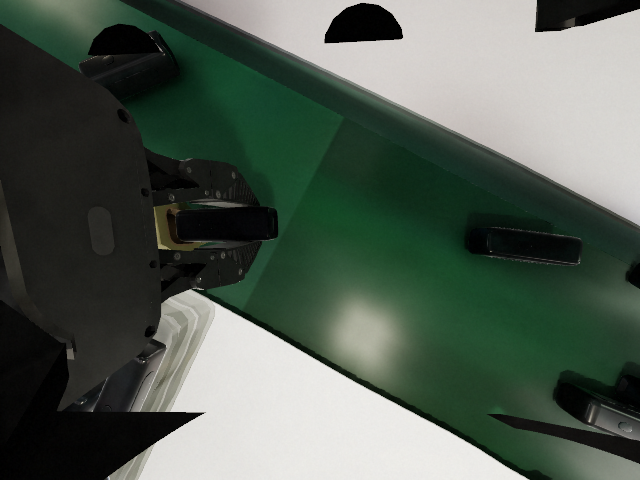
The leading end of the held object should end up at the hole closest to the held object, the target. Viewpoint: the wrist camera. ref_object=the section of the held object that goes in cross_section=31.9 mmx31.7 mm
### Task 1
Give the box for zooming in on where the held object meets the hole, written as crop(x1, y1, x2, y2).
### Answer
crop(150, 120, 340, 310)
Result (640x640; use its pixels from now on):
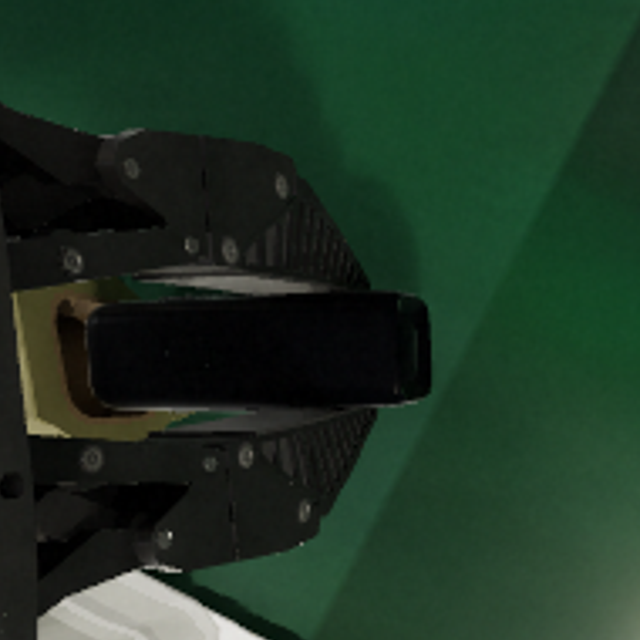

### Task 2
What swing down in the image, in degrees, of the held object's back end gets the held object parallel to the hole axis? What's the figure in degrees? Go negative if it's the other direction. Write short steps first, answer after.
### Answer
Leading end at (124, 356)
50 mm back along its center line: (271, 352)
If it were straight, that would be at (282, 328)
The difference has a component of 21.2 px down in the image
At about 3.39 px/mm, that's 21.2 / 3.39 = 6.3 mm
Its back end leans asin(6.3 / 50) = 7° that way, so its leading end points up in the image
So: -7

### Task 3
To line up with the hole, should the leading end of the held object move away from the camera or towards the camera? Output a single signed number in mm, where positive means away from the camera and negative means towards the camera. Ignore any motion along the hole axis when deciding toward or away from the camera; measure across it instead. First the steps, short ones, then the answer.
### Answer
Leading end at (124, 356), hole at (108, 359)
Gap along the axis ≈ 5.0 mm
Pushed straight in, it lands at (108, 359)
Its miss has a component of 0.3 px away from the camera
Scale that way ≈ 2.27 px/mm
Offset = 0.3 / 2.27 = 0.1 mm
So: -0.1

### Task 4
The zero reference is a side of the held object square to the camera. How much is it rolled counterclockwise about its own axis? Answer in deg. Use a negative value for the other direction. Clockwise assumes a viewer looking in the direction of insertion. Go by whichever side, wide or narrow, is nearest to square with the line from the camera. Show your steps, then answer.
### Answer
Across its leading end, its midline runs from (120, 310) to (127, 401)
Square to the camera, that would run from (120, 310) to (128, 401)
So it's rolled about 1° clockwise
So: -1

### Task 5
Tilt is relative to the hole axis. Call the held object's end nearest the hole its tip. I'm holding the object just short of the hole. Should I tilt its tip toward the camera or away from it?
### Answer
Toward the camera.

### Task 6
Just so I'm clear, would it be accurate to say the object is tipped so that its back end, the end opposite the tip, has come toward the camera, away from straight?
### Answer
Yes

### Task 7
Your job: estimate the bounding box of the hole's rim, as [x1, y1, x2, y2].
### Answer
[50, 293, 156, 418]

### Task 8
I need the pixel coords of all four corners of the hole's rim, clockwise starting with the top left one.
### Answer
(50, 293), (138, 310), (156, 415), (72, 418)

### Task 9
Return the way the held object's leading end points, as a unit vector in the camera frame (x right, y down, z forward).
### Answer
[-0.98, 0.01, 0.18]

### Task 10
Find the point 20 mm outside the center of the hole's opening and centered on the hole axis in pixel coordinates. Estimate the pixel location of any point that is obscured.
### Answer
(171, 348)
